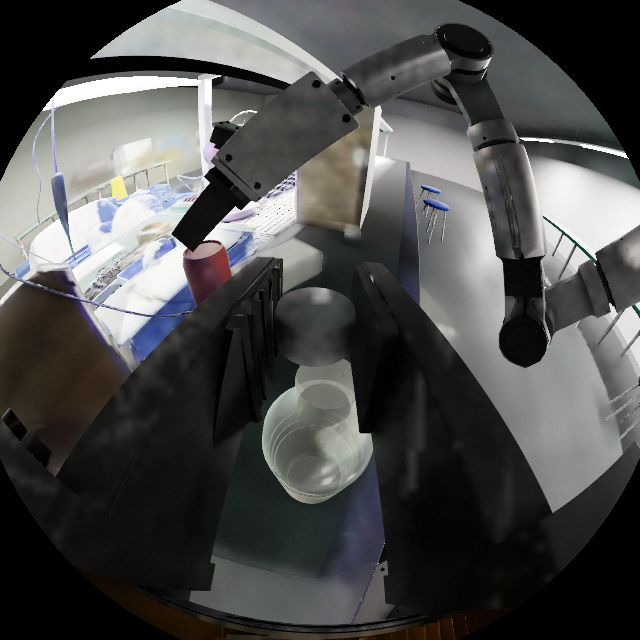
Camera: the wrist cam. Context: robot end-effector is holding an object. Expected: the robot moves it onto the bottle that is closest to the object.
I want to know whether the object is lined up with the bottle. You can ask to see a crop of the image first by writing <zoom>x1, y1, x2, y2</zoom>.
<zoom>200, 280, 360, 440</zoom>
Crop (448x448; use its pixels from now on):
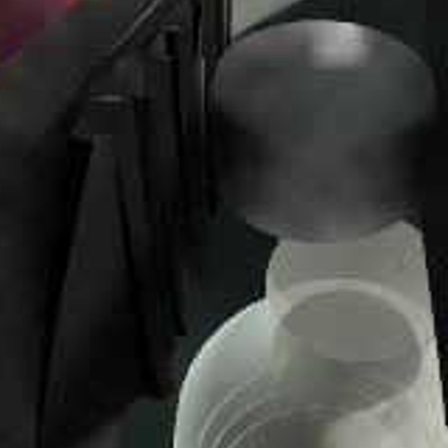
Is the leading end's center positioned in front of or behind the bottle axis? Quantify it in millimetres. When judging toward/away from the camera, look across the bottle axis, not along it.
9.1 mm behind
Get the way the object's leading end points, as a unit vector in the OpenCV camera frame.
[-0.05, 0.80, 0.60]
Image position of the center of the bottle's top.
(358, 279)
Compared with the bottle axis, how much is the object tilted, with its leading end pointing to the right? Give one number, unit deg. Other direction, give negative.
1
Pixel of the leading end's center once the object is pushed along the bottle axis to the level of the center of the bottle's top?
(316, 215)
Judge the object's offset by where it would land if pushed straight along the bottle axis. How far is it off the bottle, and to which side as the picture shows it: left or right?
6.0 mm to the left
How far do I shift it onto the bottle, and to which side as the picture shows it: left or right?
6.0 mm to the right
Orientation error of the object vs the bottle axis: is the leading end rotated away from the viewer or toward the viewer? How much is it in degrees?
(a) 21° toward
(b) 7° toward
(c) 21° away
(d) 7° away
b
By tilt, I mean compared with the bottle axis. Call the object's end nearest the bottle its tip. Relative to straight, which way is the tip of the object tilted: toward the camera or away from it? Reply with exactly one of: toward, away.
toward
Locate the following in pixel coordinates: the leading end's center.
(319, 171)
